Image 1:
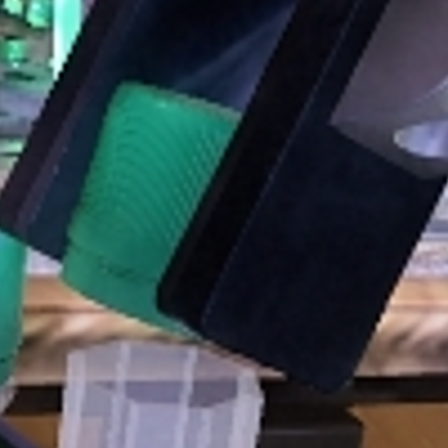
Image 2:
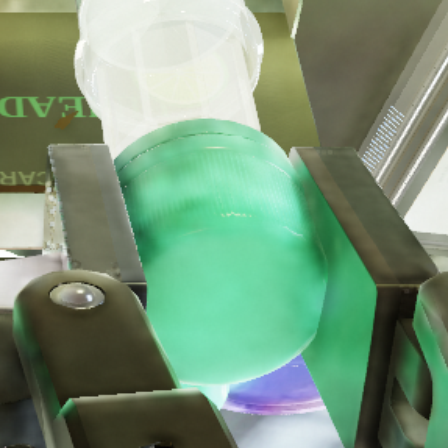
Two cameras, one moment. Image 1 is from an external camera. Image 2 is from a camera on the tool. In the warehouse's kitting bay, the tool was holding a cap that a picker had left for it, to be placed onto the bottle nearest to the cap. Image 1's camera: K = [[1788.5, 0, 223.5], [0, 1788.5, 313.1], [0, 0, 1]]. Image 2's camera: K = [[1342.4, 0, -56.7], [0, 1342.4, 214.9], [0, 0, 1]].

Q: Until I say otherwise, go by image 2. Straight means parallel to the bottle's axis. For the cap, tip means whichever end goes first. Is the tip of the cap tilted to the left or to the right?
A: The tip is tilted to the left.
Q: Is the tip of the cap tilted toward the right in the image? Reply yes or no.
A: no
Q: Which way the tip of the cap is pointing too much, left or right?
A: It points too much to the left.
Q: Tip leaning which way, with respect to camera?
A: Away from the camera.
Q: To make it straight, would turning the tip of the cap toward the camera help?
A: Yes
